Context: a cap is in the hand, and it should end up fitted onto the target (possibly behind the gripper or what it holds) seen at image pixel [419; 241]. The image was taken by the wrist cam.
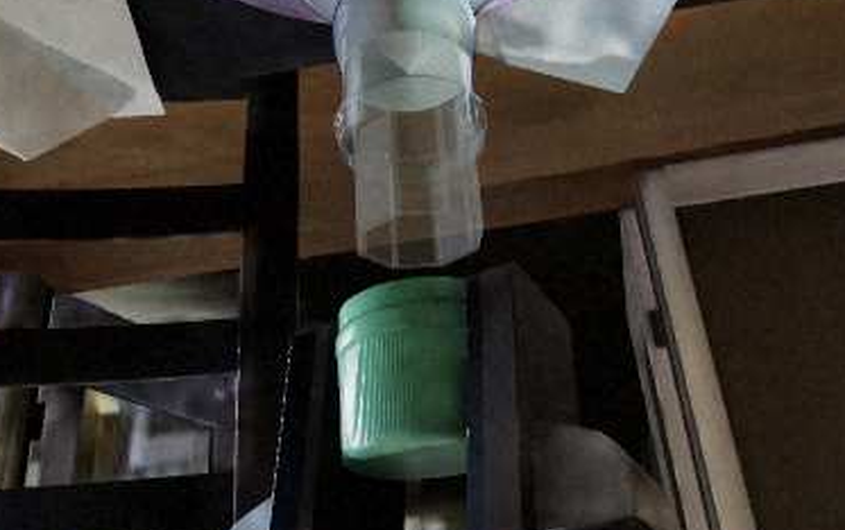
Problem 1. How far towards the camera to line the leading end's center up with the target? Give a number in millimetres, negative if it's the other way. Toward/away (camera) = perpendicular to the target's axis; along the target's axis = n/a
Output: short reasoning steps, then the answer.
Leading end at [420, 310], target at [419, 241]
Gap along the axis ≈ 9.5 mm
Pushed straight on, it lands at [417, 255]
Its miss has a component of 13.9 px farther from the camera
Scale that way ≈ 2.9 px/mm
Offset = 13.9 / 2.9 = 4.8 mm
So: +4.8
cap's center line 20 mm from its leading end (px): [431, 441]
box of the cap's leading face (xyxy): [339, 275, 500, 340]
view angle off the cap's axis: 67 degrees
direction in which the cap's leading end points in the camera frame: [-0.11, -0.86, 0.50]
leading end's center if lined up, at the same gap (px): [423, 298]
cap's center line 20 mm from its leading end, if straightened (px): [429, 442]
